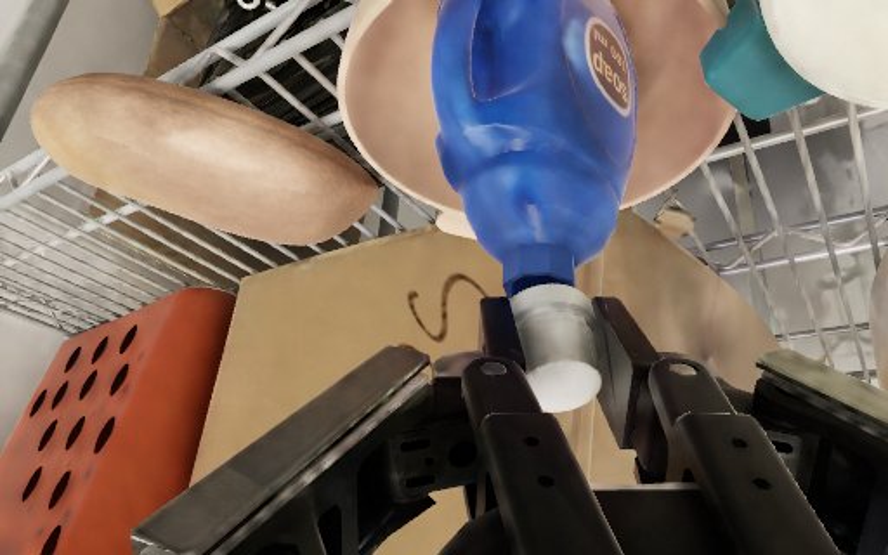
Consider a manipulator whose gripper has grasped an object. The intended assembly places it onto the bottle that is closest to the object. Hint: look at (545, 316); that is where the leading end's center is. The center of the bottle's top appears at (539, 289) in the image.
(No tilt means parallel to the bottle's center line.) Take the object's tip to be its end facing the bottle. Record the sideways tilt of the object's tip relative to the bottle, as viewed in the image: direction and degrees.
Left, 9°
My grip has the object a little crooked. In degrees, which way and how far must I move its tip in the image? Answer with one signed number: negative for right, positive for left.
-9°
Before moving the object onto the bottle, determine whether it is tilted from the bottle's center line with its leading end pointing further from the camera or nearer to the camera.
Further
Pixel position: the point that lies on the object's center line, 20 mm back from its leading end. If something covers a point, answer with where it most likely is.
(558, 378)
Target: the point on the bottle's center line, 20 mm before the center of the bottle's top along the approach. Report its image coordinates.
(538, 360)
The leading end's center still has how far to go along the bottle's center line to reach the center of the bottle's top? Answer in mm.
7.7 mm
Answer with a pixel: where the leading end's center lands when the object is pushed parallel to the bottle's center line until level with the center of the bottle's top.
(545, 290)
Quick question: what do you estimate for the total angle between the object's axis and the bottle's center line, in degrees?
20 degrees
